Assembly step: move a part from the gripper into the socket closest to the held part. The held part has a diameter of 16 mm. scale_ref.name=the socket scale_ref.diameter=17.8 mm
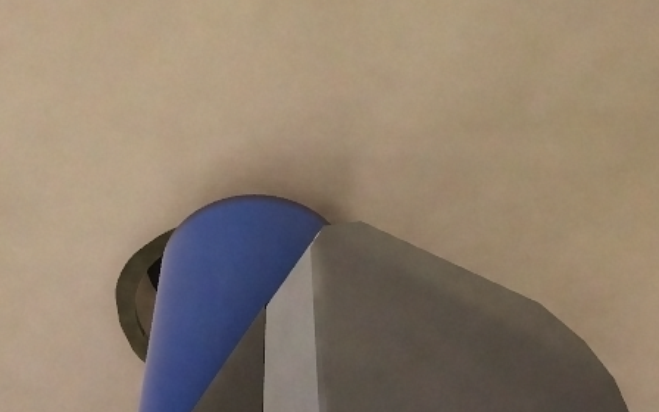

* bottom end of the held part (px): (255, 268)
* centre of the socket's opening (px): (227, 312)
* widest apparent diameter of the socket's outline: 187 px
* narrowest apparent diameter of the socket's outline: 144 px
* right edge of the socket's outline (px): (321, 319)
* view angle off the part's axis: 39°
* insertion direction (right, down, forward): [0.06, -0.50, 0.86]
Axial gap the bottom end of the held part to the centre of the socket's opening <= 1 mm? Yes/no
no
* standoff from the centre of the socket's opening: 5.6 mm
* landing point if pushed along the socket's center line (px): (257, 230)
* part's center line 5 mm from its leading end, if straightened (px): (254, 307)
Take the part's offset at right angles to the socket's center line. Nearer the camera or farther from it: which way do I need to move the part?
Farther from it.
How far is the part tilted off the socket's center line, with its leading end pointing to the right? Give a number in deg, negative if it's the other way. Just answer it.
-1
